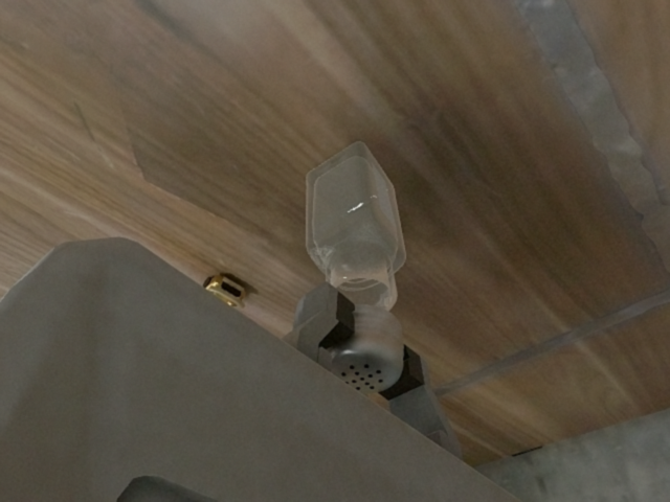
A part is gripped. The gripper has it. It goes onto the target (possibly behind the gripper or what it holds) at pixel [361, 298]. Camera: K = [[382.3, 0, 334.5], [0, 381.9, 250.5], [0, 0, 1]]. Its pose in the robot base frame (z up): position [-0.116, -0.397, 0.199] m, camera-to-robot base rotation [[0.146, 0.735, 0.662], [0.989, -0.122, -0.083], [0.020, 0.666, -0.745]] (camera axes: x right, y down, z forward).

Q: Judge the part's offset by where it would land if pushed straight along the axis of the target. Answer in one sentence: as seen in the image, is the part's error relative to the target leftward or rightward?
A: Its error is leftward.

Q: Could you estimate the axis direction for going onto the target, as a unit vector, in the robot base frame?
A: [0.00, 0.00, -1.00]

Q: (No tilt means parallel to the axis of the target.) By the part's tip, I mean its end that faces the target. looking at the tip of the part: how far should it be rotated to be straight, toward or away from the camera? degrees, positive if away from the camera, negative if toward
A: -6°

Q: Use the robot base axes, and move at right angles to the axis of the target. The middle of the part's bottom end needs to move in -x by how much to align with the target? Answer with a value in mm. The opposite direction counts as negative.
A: 10.9

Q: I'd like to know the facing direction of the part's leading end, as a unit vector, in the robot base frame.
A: [0.10, 0.07, -0.99]

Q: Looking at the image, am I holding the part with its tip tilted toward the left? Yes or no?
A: No

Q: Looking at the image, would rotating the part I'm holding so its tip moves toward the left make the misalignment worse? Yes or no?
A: No

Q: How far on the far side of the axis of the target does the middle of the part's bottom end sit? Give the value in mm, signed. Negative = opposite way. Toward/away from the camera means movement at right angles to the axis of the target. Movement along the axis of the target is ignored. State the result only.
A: 11.0

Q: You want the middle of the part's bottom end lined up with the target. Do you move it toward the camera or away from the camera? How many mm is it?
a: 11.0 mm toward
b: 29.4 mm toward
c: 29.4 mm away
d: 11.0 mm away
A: a

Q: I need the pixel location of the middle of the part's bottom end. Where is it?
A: (362, 332)

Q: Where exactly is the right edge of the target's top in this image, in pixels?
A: (398, 295)

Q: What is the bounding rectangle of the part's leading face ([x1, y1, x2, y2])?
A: [323, 304, 402, 357]

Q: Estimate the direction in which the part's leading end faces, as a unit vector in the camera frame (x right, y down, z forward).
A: [0.07, -0.60, 0.80]

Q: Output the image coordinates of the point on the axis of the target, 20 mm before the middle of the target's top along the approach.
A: (365, 338)

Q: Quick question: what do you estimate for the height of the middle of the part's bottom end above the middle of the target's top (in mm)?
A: 9.1 mm

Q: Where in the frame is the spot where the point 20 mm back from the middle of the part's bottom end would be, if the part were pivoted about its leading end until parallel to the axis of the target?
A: (366, 376)

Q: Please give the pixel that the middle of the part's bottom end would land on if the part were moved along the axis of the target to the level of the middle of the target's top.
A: (361, 315)
